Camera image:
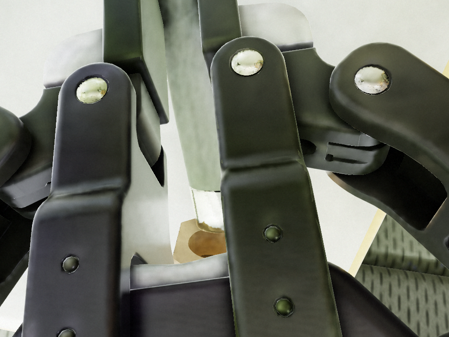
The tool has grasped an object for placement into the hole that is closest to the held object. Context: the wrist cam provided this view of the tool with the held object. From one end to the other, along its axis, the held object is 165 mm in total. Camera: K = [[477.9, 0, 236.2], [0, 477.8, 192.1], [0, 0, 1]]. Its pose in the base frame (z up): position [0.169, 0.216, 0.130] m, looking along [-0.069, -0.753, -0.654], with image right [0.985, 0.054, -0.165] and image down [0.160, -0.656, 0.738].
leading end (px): (222, 225)
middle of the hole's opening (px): (214, 244)
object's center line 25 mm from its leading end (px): (210, 158)
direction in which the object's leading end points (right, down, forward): [0.12, 0.81, 0.57]
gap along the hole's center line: 4.5 mm
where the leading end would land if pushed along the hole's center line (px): (221, 234)
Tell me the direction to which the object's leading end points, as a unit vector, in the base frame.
[0.21, -0.96, 0.21]
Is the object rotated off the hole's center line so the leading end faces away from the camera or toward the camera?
toward
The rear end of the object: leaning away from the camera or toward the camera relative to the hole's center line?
away
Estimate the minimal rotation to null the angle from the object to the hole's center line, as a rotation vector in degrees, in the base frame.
[12, 0, -12]
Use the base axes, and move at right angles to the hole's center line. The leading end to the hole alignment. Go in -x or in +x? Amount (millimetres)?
1.3 mm -x
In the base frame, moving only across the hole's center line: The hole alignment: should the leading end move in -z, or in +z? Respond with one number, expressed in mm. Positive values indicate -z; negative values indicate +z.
-4.4
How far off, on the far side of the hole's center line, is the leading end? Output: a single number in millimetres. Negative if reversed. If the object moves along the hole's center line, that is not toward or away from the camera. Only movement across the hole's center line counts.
4.2
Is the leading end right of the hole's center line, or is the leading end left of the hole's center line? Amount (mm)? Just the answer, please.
2.0 mm right
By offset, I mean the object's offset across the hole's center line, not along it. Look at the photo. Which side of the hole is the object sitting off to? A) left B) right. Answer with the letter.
B
